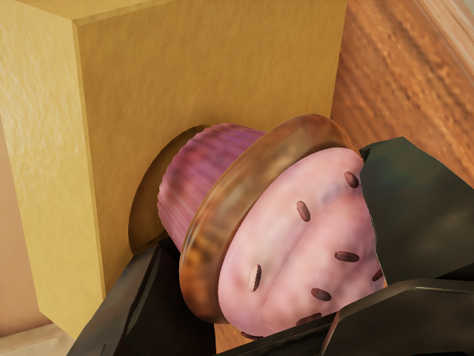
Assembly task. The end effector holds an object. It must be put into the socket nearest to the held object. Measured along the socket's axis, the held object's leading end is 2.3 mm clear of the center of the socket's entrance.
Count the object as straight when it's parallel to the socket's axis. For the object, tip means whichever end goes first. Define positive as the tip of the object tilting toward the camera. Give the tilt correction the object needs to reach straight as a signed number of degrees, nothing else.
2
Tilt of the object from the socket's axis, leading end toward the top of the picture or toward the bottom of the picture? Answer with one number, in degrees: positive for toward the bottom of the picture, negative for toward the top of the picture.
-8
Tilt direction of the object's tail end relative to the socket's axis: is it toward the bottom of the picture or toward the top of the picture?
Down
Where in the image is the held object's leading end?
(203, 177)
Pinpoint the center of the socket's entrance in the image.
(187, 199)
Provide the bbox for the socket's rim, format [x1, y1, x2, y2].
[127, 124, 236, 271]
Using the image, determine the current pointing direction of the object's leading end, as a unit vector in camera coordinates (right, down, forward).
[-0.70, -0.48, 0.53]
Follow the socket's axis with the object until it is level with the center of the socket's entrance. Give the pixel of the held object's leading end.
(196, 173)
